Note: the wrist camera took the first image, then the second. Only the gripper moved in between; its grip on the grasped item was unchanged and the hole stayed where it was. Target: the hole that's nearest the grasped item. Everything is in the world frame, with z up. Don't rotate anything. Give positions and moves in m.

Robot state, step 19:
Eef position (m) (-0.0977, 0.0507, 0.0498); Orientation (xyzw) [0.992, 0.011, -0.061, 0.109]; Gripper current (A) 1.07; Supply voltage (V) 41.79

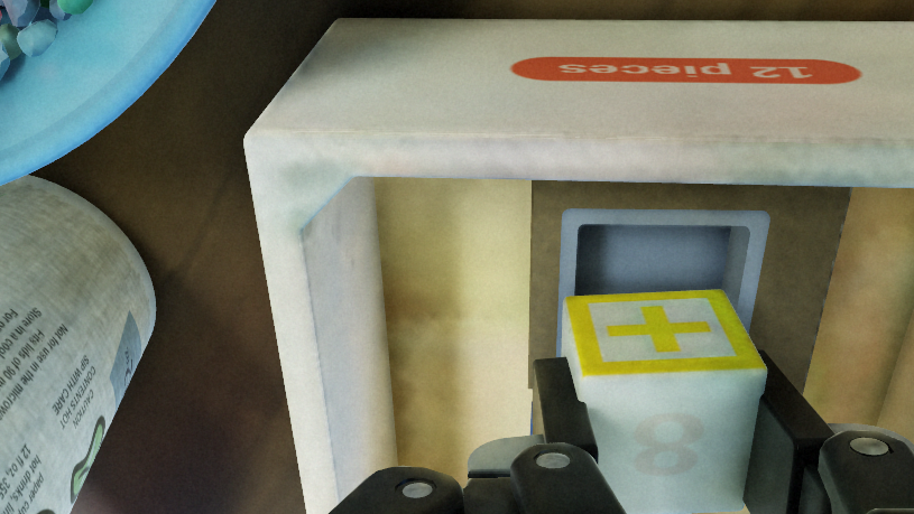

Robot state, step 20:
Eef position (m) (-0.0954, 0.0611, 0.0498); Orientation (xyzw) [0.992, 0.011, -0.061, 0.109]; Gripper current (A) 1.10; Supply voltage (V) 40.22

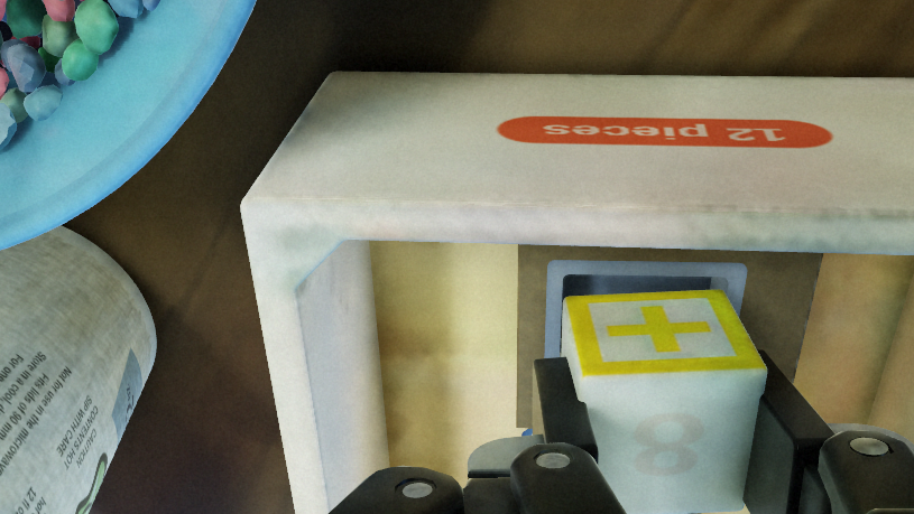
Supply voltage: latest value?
40.22 V
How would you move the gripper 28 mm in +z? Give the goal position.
(-0.0954, 0.0611, 0.0778)
